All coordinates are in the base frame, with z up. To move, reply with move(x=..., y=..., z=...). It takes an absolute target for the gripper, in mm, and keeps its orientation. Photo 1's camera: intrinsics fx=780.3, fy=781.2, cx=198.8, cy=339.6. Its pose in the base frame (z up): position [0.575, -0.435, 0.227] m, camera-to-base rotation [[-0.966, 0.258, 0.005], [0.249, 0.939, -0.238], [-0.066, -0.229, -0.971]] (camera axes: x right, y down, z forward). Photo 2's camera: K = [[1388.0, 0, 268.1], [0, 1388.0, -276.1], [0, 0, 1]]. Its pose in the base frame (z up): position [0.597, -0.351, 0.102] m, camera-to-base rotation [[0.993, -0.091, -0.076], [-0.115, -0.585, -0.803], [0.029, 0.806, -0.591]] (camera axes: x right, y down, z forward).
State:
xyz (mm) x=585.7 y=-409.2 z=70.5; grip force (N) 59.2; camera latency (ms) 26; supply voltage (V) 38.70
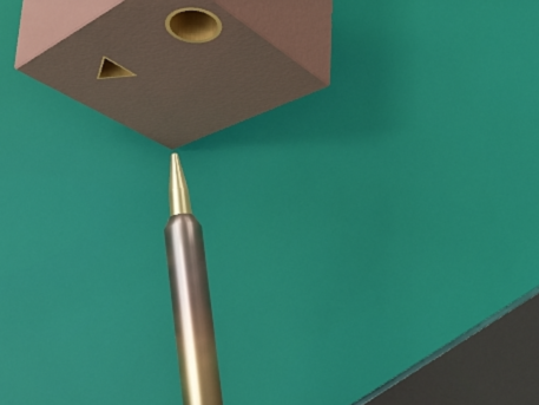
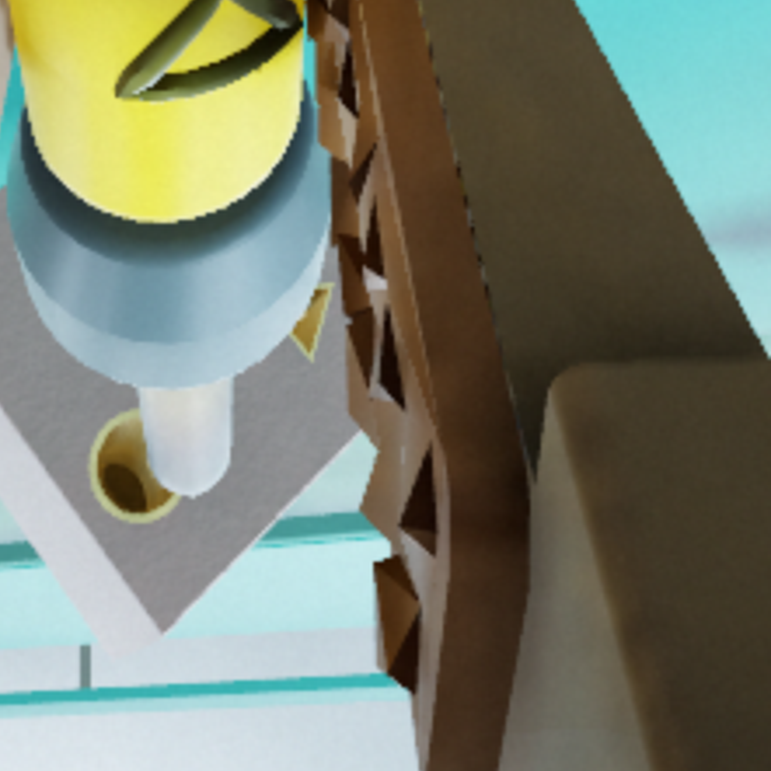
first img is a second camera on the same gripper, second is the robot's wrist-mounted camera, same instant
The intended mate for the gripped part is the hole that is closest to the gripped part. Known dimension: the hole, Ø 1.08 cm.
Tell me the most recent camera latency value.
26 ms

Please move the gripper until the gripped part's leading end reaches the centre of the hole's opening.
move(x=573.8, y=-441.8, z=63.1)
